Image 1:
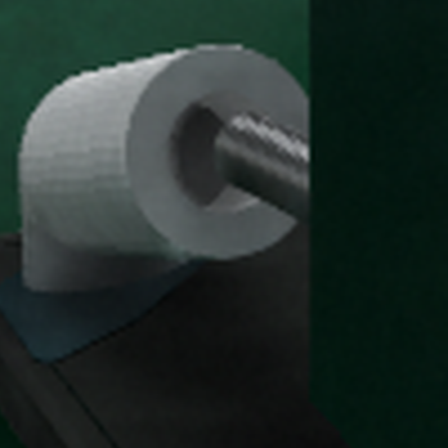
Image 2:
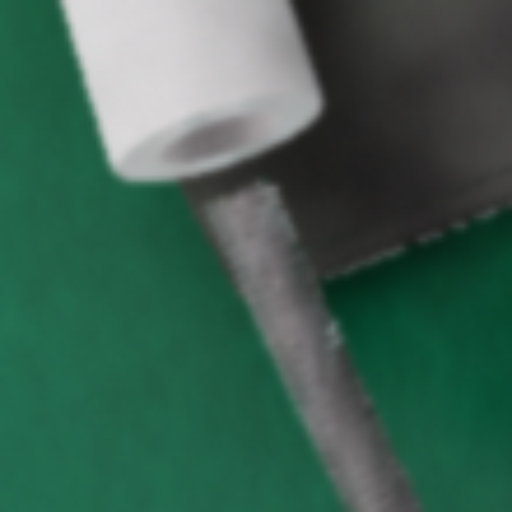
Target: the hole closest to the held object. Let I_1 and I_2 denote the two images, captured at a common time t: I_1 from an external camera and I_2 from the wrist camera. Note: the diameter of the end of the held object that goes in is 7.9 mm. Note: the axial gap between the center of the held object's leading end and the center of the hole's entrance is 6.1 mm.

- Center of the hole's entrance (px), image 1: (224, 152)
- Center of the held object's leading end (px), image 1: (247, 150)
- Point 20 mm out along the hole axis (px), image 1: (304, 144)
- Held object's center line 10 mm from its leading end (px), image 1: (290, 171)
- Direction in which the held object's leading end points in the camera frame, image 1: [-0.28, -0.30, 0.91]
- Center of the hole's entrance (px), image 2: (219, 138)
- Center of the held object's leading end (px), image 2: (236, 192)
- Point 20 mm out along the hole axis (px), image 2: (279, 315)
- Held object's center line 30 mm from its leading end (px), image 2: (354, 447)
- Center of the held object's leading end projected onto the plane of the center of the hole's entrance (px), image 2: (219, 138)
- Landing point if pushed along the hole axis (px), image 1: (224, 152)
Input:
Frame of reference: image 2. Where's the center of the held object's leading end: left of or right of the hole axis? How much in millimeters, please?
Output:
0 mm
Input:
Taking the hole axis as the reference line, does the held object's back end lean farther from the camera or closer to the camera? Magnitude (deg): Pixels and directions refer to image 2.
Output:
Farther, 14°
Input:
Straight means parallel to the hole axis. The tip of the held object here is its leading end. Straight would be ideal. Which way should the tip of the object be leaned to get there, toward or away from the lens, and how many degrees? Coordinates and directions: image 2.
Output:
Away from the lens, 14°
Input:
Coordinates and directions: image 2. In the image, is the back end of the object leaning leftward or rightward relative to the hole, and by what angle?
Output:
Rightward, 5°
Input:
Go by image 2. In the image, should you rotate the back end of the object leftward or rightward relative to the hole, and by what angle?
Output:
Leftward, 5°
